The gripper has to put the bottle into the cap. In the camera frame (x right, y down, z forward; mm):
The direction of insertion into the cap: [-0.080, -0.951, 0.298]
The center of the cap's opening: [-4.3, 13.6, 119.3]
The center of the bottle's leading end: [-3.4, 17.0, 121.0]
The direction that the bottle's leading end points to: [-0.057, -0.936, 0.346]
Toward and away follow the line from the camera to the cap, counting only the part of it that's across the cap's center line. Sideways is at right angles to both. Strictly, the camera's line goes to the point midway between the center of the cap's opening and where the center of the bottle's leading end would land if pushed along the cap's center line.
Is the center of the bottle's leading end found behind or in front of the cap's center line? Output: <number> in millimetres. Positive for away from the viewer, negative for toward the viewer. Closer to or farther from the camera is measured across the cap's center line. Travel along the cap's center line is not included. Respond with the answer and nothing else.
+2.6

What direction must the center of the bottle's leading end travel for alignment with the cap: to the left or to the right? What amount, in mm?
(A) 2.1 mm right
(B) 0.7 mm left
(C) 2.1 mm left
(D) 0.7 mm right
B

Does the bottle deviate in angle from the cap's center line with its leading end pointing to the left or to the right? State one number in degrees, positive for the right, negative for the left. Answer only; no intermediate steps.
+1

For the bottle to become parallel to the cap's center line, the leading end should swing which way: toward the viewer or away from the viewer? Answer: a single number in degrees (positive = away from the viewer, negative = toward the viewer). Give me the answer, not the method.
-3
